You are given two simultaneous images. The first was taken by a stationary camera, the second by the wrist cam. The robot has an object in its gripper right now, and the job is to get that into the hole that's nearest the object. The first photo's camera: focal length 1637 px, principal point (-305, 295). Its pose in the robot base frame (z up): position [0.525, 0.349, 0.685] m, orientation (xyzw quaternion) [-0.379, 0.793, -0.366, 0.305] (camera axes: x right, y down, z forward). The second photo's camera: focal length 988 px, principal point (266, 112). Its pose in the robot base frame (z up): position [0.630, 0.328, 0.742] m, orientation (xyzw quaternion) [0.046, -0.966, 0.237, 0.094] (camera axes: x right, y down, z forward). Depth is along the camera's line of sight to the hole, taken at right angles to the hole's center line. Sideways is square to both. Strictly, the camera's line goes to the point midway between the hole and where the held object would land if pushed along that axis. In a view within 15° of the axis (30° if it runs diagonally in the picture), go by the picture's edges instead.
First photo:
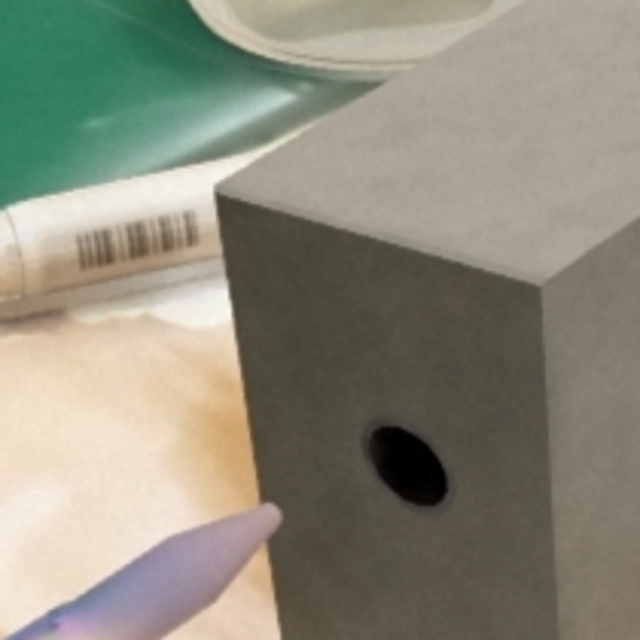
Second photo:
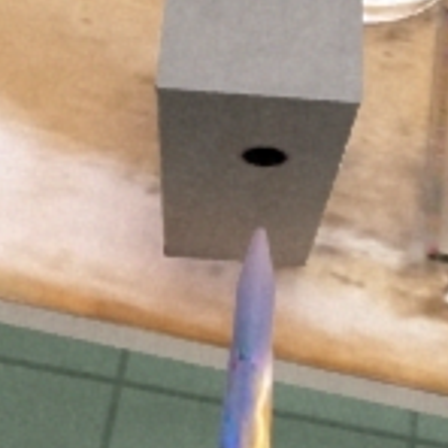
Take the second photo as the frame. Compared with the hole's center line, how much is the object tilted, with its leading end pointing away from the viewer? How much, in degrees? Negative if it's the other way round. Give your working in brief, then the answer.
If it were straight, the object would be seen about 69° from end-on
It's seen about 69° from end-on
Its tail end leans 69 - 69 = 0°
Answer: 0
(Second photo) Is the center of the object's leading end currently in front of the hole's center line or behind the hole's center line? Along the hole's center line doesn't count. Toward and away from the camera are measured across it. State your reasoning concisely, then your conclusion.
The second photo: leading end at (260, 230), hole at (264, 156)
The first photo: leading end at (273, 513), hole at (407, 466)
Let g be the gap along the axis, d the offset away from the second photo's camera, and s the offset to the right in the second photo
s ≈ -0.1 mm
In the second photo it looks 12.9 mm out along the axis: 0.9 g + 0.43 d = 12.9
In the first photo it looks -3.3 mm across the axis (down is positive): 0.7 d + 0.71 s = -3.3
Solving: g = 16.5 mm, d = -4.6 mm
Answer: In front
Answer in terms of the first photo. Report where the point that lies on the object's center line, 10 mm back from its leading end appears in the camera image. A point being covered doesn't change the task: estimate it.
(190, 569)
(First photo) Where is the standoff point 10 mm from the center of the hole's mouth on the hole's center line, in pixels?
(332, 519)
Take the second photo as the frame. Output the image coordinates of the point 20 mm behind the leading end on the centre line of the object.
(252, 343)
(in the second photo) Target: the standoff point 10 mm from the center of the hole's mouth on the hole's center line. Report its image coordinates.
(261, 206)
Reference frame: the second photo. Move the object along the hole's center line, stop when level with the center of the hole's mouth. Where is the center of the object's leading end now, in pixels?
(264, 146)
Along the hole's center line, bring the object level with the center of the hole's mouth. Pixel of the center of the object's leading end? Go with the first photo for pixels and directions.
(400, 424)
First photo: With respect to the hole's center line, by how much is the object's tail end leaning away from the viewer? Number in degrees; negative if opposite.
+1
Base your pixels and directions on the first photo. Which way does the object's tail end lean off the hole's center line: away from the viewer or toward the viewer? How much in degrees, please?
Away, 1 degree
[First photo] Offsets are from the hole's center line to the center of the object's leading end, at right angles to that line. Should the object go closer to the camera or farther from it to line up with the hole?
Farther
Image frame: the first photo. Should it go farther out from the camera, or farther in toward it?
Farther out from the camera, 3.2 mm.
